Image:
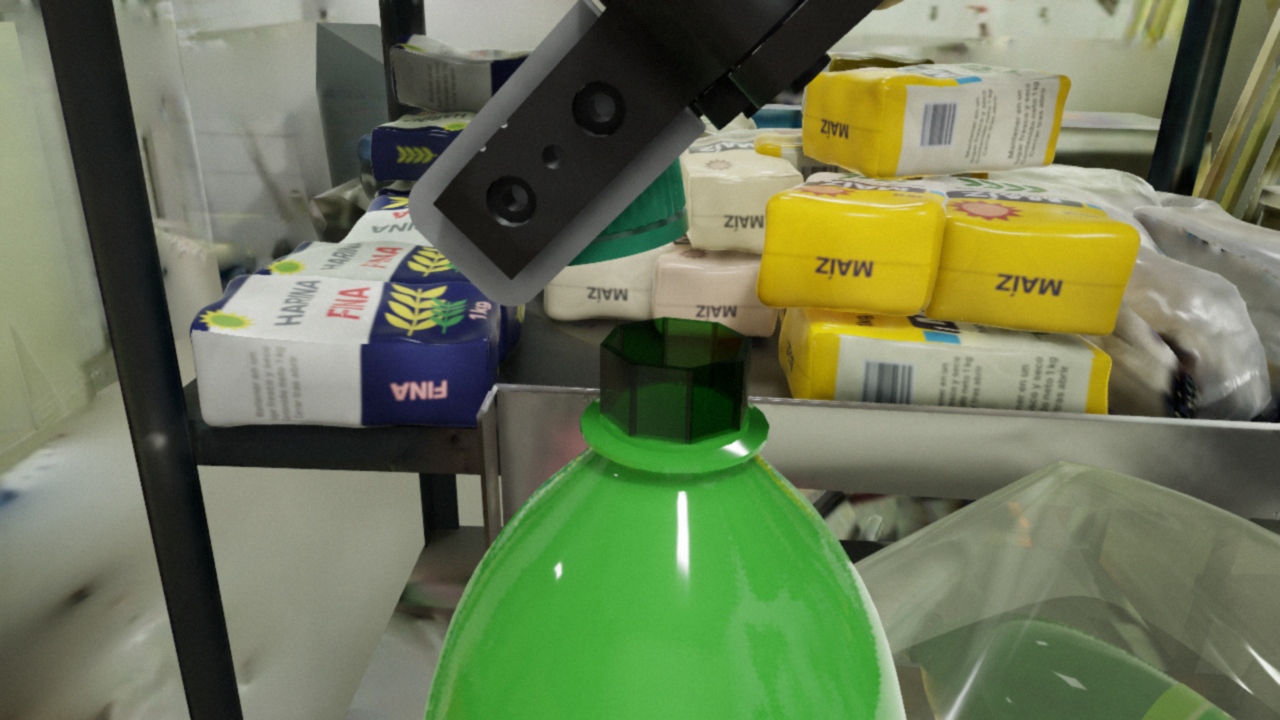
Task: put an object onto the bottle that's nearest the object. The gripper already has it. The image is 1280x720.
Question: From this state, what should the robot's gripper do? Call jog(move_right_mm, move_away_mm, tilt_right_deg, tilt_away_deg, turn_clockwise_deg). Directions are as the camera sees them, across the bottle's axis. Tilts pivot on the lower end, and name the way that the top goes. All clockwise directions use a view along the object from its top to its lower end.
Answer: jog(14.3, -0.1, 9, -1, 0)
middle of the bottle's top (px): (677, 341)
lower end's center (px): (592, 240)
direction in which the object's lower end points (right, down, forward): [0.14, 0.93, 0.35]
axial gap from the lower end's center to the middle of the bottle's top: 17 mm
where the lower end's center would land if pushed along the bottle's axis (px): (592, 340)
